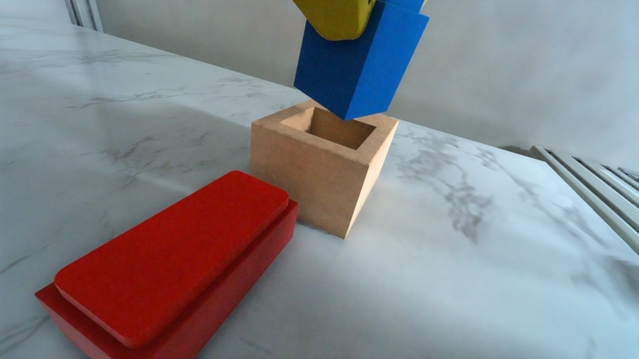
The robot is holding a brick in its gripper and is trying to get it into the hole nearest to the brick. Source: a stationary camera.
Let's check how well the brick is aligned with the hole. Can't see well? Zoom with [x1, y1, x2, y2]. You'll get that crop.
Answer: [240, 0, 440, 200]
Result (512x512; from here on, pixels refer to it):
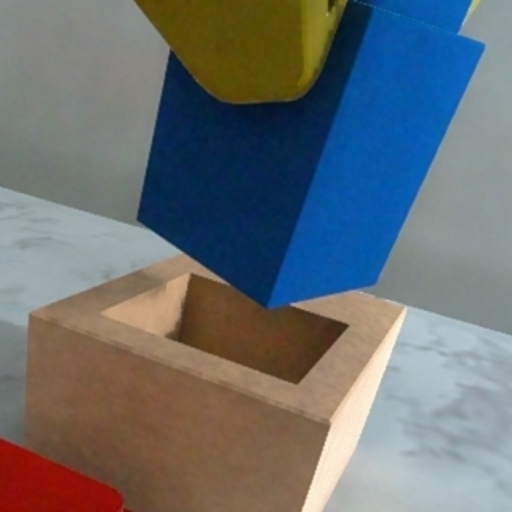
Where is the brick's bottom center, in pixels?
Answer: [258, 253]
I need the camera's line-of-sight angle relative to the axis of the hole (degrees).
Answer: 70°
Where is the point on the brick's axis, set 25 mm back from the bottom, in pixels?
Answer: [309, 99]
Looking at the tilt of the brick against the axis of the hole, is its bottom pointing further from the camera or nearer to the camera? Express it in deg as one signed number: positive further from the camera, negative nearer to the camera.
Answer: 6
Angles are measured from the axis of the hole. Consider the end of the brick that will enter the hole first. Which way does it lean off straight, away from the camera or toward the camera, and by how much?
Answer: Away from the camera, 6°
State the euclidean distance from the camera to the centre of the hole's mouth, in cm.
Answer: 12.2 cm
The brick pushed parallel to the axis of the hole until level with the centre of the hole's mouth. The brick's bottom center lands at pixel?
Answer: [243, 320]
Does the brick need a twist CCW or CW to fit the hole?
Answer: It needs a 20° twist CCW.
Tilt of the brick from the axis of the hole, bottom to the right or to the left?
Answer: Left
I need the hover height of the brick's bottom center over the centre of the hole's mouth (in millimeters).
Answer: 12.5 mm
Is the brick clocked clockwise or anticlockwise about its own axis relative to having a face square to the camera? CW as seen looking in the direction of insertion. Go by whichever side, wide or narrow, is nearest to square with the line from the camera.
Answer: Clockwise
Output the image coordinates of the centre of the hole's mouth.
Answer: [234, 319]
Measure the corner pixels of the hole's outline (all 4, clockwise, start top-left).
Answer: [97, 313], [189, 272], [350, 324], [297, 385]
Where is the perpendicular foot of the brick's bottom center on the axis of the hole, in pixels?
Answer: [249, 252]
